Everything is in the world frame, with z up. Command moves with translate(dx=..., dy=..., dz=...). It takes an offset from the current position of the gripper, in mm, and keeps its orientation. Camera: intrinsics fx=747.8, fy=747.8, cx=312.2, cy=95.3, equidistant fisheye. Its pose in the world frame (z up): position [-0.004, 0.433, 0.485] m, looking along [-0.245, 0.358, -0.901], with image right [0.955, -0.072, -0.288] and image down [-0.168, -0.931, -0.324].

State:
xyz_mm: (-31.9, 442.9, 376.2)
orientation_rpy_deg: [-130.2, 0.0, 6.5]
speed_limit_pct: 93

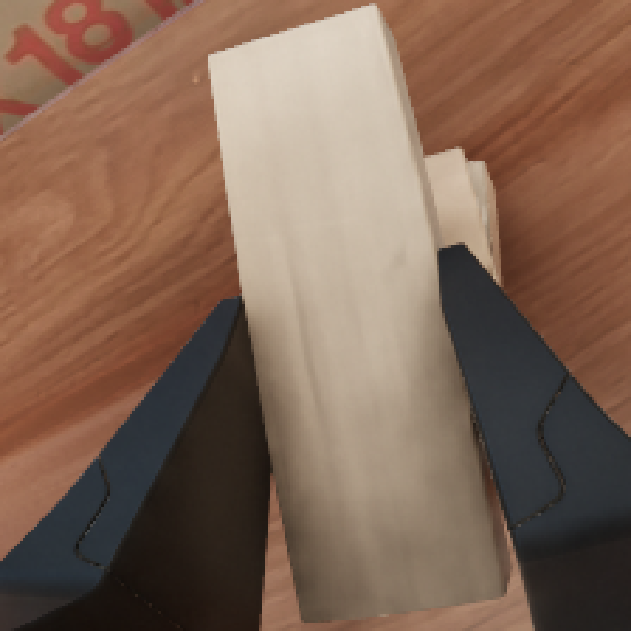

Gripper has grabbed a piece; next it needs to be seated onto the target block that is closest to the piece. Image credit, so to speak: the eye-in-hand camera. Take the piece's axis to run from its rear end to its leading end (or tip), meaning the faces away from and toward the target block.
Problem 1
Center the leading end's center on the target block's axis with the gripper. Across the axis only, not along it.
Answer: translate(dx=3.6, dy=18.0, dz=0.0)
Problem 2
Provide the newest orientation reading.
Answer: [-130.2, 0.0, 6.5]
